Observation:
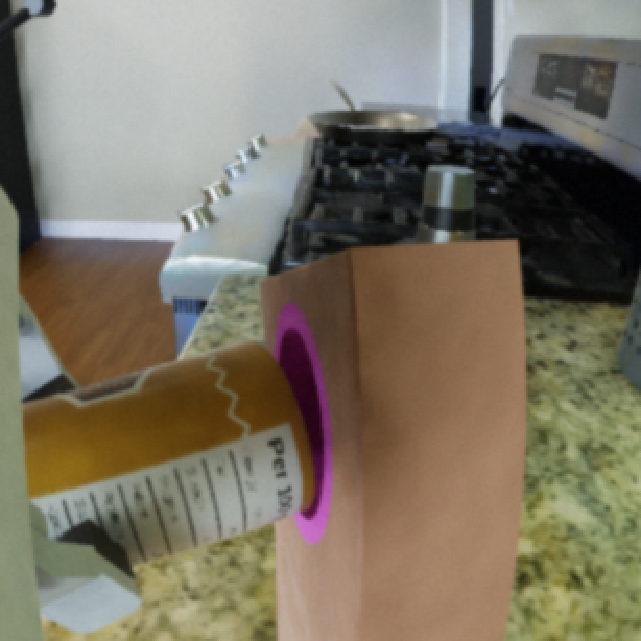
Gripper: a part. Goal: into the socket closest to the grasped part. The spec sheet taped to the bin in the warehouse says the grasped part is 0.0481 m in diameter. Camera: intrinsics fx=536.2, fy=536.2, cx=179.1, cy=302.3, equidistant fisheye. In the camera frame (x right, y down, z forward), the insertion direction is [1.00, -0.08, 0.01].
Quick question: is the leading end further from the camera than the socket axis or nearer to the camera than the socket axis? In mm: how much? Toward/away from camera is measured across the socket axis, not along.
Hard to tell from this view: probably between 7.0 mm nearer and 5.0 mm further. A closer look or another angle would help.
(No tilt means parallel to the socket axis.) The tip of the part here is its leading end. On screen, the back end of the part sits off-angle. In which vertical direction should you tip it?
Up
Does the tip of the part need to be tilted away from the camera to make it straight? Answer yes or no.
no
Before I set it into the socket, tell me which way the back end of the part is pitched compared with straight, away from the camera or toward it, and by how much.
Toward the camera by 6°
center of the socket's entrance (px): (297, 423)
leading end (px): (275, 425)
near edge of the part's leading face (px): (304, 419)
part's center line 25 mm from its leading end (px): (186, 454)
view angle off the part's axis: 74°
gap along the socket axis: 5.7 mm
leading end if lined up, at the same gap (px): (276, 425)
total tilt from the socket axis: 14°
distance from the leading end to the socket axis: 0.6 mm
